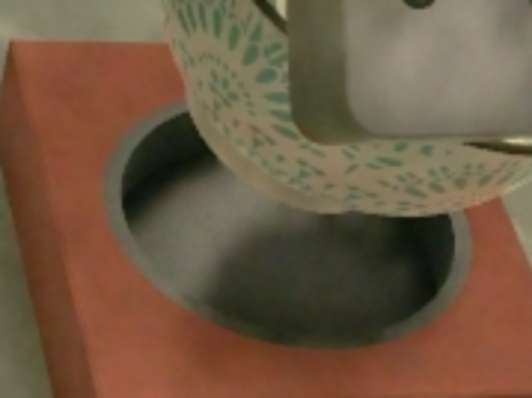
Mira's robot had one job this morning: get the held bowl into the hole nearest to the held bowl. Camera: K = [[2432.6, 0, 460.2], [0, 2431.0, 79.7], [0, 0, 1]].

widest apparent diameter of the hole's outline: 341 px
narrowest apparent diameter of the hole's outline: 223 px
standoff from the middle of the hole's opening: 2.09 cm
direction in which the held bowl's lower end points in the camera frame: [-0.53, 0.65, 0.55]

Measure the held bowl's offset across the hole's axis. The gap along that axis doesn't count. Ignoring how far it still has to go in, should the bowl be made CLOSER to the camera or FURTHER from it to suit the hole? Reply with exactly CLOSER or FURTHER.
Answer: CLOSER

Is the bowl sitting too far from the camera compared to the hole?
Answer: Yes

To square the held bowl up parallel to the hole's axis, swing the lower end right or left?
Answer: right

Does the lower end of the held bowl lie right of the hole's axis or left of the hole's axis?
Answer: left

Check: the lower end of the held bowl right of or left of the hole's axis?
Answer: left
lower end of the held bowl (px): (284, 125)
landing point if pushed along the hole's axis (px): (265, 191)
